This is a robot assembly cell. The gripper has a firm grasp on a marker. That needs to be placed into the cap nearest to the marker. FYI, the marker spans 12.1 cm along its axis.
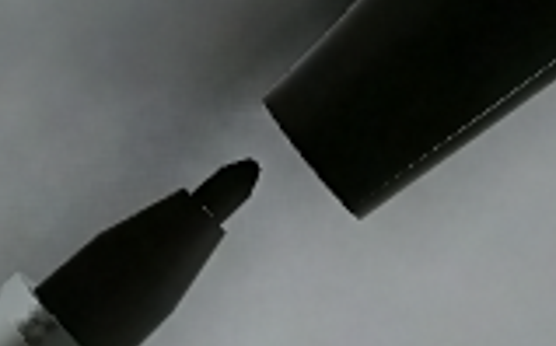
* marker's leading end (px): (257, 162)
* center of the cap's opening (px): (311, 158)
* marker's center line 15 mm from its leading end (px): (141, 268)
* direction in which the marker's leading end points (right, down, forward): [0.74, -0.67, 0.03]
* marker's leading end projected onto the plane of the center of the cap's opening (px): (289, 136)
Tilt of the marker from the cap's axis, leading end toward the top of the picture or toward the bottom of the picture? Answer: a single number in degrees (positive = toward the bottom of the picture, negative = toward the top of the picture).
-4
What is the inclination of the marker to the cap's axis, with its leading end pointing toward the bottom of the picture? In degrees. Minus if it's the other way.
-4
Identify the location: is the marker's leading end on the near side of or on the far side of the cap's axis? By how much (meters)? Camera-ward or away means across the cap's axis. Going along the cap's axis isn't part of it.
Hard to tell from this view: probably between 0.0170 m to the near side and 0.0010 m to the far side. I'd look again from closer, or from another side.
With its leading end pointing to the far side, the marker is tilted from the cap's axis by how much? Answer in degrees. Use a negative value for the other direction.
+11
